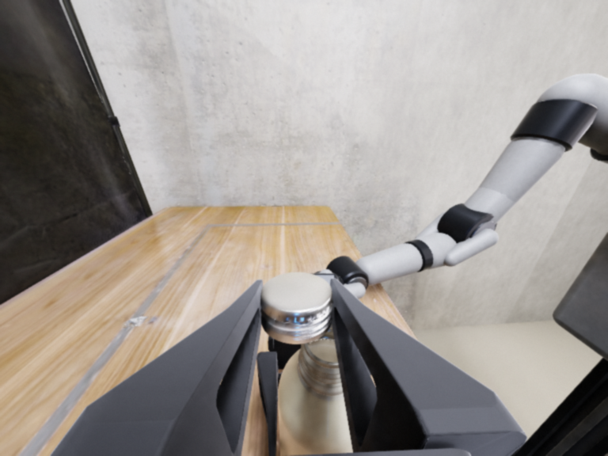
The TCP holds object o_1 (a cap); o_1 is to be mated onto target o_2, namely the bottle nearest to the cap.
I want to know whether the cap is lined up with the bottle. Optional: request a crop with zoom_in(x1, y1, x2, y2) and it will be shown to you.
zoom_in(200, 240, 410, 450)
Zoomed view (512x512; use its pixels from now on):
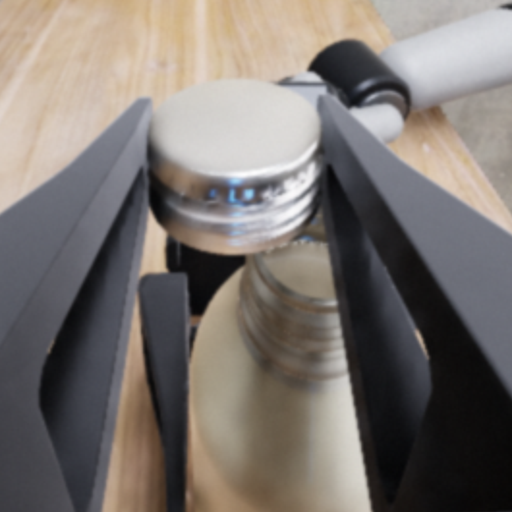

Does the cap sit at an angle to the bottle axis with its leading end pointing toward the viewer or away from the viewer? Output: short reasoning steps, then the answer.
If it were straight, the cap would be seen about 43° from end-on
It's seen about 51° from end-on
Its tail end leans 51 - 43 = 8° away from the viewer, so its leading end points toward the viewer
Answer: Toward

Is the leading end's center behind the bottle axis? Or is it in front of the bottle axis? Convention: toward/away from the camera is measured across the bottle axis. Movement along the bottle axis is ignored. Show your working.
Leading end at [235, 184], bottle at [316, 239]
Gap along the axis ≈ 22.4 mm
Pushed straight on, it lands at [234, 253]
Its miss has a component of 22.4 px toward the viewer
Scale that way ≈ 3.65 px/mm
Offset = 22.4 / 3.65 = 6.1 mm
Answer: In front

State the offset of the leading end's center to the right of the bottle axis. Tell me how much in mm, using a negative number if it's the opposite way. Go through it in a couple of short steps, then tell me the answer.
Leading end at [235, 184], bottle at [316, 239]
Gap along the axis ≈ 22.4 mm
Pushed straight on, it lands at [234, 253]
Its miss has a component of 81.2 px to the left
Scale that way ≈ 4.07 px/mm
Offset = 81.2 / 4.07 = 20.0 mm
Answer: -20.0
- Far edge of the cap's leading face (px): [245, 134]
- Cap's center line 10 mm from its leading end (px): [235, 146]
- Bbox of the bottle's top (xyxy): [251, 187, 383, 306]
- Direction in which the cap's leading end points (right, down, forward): [-0.01, 0.96, 0.27]
